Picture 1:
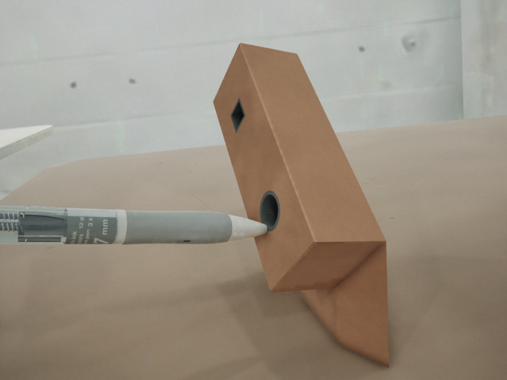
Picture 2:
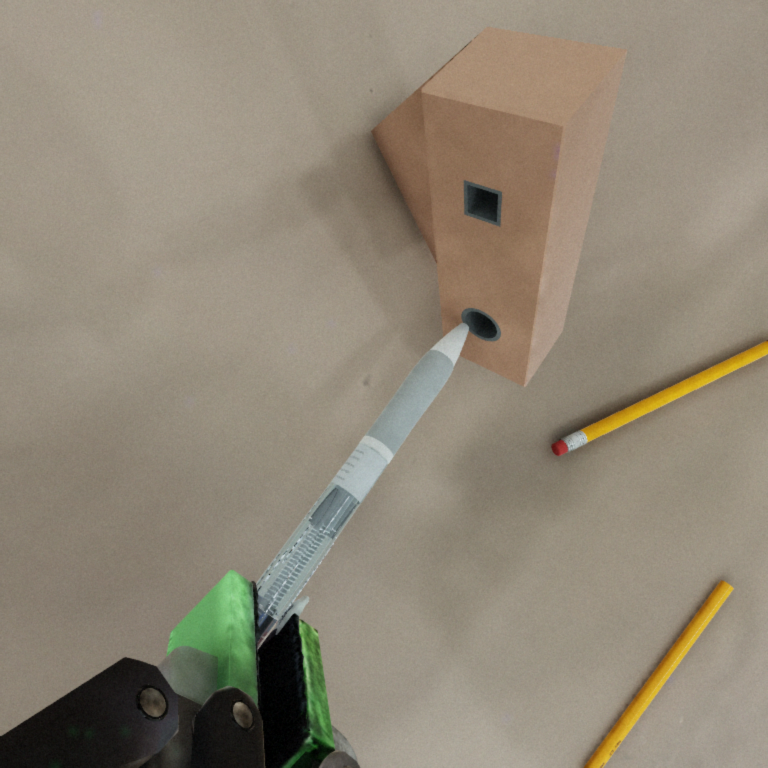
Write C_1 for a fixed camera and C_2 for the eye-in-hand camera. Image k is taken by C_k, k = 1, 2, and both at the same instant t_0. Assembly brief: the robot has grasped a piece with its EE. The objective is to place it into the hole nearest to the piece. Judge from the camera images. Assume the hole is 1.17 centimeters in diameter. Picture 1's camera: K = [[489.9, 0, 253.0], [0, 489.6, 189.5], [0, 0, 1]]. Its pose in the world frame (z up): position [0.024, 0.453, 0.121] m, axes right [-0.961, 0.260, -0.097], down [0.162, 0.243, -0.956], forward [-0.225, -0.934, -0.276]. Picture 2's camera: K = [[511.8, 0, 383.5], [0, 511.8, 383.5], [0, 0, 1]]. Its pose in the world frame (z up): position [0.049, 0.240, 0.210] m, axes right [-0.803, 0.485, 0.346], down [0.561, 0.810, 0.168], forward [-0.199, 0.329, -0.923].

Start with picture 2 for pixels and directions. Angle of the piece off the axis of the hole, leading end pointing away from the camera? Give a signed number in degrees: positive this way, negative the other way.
1
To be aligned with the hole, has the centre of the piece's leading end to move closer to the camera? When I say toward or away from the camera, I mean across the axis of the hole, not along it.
yes
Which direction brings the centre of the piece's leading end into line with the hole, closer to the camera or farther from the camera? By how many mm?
5.8 mm closer
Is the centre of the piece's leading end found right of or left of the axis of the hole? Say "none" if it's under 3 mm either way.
left
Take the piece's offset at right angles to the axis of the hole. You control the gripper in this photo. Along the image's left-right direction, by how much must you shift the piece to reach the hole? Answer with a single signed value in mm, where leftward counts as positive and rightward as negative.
-3.9 mm
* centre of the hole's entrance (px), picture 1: (269, 210)
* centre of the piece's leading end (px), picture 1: (265, 229)
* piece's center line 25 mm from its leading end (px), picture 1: (200, 227)
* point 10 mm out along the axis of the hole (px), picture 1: (244, 210)
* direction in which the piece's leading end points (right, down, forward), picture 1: [0.87, 0.05, 0.48]
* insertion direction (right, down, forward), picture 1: [0.89, 0.04, 0.46]
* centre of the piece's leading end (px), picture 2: (464, 326)
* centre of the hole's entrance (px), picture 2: (480, 325)
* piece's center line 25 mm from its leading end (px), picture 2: (425, 381)
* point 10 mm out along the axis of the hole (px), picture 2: (464, 347)
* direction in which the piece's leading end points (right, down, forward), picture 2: [0.56, -0.74, 0.37]
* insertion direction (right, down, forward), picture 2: [0.58, -0.73, 0.35]
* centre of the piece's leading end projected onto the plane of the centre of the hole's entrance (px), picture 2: (465, 325)
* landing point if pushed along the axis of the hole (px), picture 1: (265, 229)
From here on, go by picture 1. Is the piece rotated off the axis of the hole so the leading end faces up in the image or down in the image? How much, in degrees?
1° down
